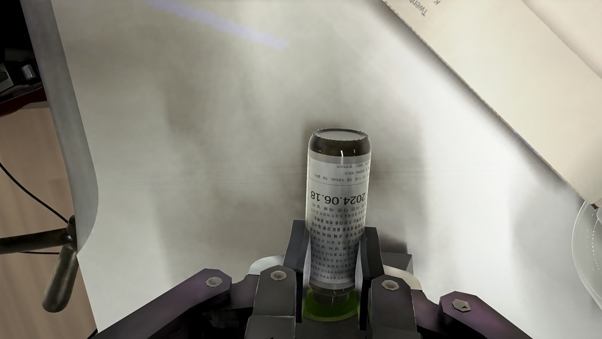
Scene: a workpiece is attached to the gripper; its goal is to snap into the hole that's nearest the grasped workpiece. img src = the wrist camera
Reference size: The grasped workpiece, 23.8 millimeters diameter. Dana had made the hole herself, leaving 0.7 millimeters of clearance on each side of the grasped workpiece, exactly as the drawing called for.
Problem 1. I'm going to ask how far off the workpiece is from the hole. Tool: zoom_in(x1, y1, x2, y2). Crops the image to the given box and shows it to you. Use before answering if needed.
zoom_in(130, 29, 440, 339)
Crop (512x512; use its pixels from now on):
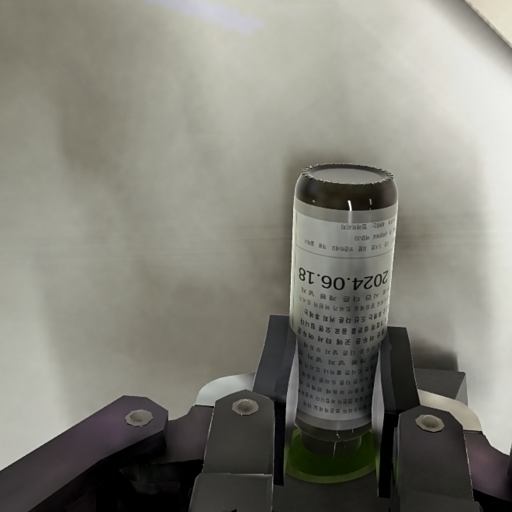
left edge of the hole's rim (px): (285, 453)
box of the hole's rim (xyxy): [285, 423, 379, 476]
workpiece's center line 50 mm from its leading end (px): (341, 261)
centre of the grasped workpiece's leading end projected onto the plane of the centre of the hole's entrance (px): (332, 451)
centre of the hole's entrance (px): (332, 448)
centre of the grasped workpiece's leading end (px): (330, 437)
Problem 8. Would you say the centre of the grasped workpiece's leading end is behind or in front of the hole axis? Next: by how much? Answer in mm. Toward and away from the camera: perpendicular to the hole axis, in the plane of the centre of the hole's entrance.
in front, 1.5 mm
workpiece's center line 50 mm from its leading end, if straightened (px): (308, 254)
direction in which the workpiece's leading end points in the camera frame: [-0.03, 0.95, 0.32]
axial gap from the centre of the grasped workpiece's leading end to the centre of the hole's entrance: 4.0 mm
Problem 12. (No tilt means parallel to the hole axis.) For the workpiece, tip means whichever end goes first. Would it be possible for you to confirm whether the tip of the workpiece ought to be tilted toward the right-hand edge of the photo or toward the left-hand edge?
It ought to be tilted toward the right-hand edge.
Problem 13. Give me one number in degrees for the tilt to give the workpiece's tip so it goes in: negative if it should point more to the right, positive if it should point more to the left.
-9°
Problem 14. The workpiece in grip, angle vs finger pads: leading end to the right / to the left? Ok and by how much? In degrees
right, 1°
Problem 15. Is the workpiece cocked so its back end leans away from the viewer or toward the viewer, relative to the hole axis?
toward
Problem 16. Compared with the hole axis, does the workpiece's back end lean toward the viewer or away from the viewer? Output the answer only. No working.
toward
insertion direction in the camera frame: [0.13, 0.97, 0.20]
